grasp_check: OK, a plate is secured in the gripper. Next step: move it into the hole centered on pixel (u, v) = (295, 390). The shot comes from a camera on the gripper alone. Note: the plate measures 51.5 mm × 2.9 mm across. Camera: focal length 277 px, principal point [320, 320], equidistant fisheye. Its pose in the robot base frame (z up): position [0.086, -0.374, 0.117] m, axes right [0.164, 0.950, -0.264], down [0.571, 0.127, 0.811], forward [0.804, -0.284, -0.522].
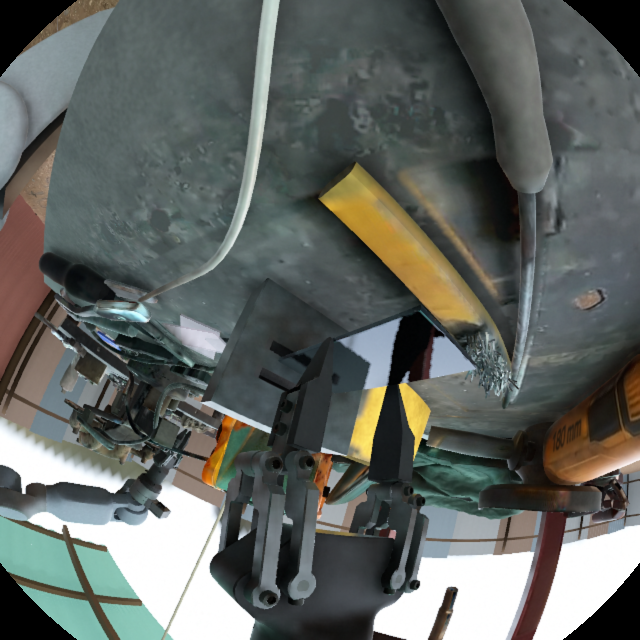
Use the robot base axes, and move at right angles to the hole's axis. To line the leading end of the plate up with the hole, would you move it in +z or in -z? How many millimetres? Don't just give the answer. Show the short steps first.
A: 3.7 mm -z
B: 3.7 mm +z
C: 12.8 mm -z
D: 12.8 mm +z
Move down in the image ≈ 7.4 mm, along [0.41, 0.38, 0.83]
Move away from the camera ≈ -11.9 mm, along [0.61, 0.56, -0.56]
z: 7.4 × 0.83 + -11.9 × -0.56 = 12.8 mm
Answer: D
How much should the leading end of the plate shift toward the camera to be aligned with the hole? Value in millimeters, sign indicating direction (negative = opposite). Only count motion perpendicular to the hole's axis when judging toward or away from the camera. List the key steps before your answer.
Leading end at [308, 376], hole at [295, 390]
Gap along the axis ≈ 0.5 mm
Pushed straight in, it lands at [307, 377]
Its miss has a component of 14.6 px away from the camera
Scale that way ≈ 1.22 px/mm
Offset = 14.6 / 1.22 = 12.0 mm
Answer: 12.0
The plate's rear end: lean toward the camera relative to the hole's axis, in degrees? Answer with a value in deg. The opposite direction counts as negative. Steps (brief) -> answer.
If it were straight, the plate would be seen about 35° from end-on
It's seen about 35° from end-on
Its rear end leans 35 - 35 = 0°
Answer: 0
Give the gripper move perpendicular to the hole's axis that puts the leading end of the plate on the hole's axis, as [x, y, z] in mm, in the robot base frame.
[-4.2, -3.9, 12.8]
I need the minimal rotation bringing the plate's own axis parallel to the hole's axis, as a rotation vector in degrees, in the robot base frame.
[0, 0, 1]
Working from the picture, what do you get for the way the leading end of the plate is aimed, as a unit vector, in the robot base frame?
[0.67, -0.74, -0.01]
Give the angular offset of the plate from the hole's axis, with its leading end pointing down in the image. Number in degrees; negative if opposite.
-1
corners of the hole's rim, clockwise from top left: [262, 367], [328, 400], [326, 410], [258, 377]
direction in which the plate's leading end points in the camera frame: [-0.59, 0.28, 0.75]
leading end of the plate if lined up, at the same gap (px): [296, 390]
